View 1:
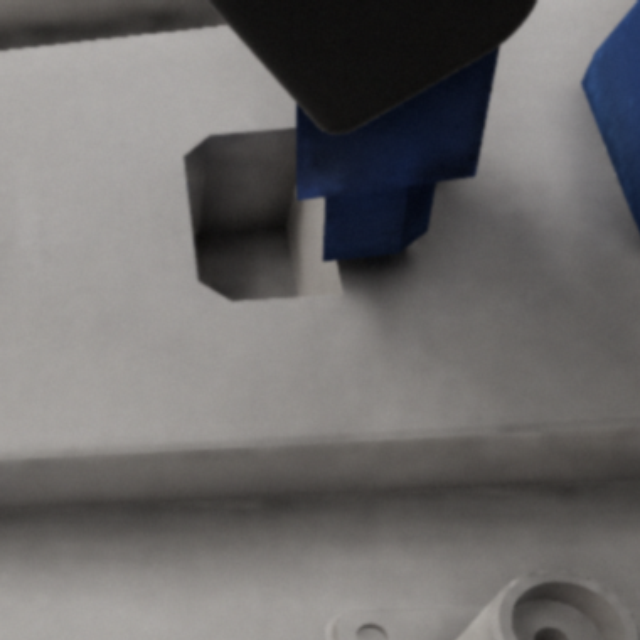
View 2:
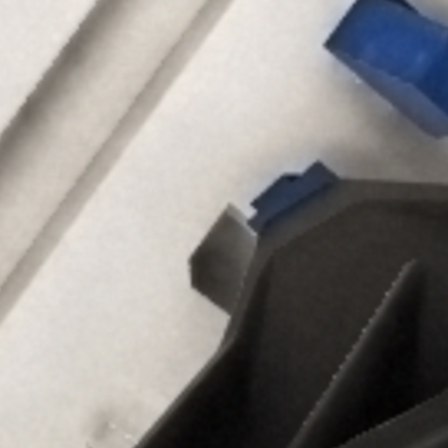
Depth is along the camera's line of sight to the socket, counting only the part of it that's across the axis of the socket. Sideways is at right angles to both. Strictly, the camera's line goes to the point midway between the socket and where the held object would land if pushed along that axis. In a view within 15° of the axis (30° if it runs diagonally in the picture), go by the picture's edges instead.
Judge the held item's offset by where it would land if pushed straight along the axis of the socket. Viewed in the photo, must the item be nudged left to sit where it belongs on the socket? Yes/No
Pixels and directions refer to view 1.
Yes

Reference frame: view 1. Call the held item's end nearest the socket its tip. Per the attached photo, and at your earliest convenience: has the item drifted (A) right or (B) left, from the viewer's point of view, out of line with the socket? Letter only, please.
A

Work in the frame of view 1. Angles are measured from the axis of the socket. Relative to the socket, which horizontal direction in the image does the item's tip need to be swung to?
Left

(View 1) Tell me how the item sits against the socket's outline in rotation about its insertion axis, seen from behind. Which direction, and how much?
Clockwise, 10 degrees

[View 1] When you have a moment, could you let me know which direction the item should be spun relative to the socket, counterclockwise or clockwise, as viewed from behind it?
Counterclockwise
